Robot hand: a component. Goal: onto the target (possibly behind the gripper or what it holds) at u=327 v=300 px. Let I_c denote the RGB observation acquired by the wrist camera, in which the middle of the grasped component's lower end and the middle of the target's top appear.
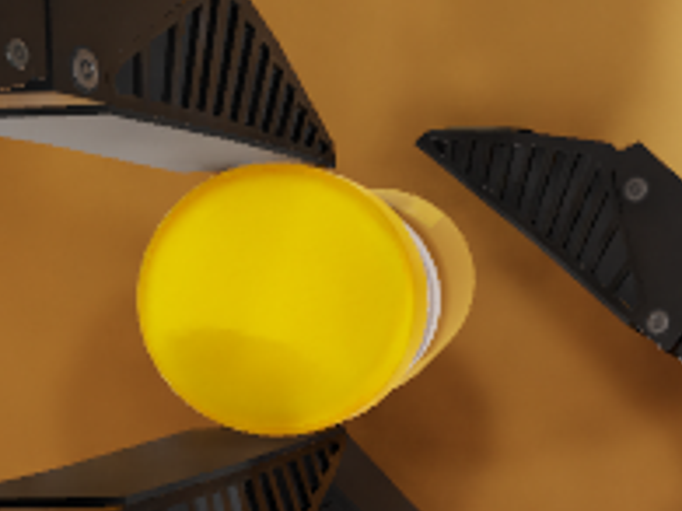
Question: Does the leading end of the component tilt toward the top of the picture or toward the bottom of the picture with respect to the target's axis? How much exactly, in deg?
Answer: 4.7° down

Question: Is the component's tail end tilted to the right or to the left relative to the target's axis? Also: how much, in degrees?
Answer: 4.3° left

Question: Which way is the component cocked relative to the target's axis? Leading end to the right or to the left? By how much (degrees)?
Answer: 4.3° right

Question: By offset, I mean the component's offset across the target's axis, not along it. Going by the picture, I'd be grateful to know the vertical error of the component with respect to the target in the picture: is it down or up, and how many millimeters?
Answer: Up, 1.6 mm

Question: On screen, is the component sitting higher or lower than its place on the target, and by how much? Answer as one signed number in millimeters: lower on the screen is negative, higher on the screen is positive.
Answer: +1.6 mm
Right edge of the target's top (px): (435, 299)
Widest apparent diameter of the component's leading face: 265 px
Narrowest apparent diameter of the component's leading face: 257 px
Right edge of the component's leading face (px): (430, 297)

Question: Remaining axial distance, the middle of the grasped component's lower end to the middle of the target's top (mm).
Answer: Hard to tell from nearly end-on: roughly 7 to 31 mm. A look from the side would help.
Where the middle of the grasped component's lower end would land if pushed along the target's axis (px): (317, 292)
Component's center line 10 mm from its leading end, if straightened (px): (283, 304)
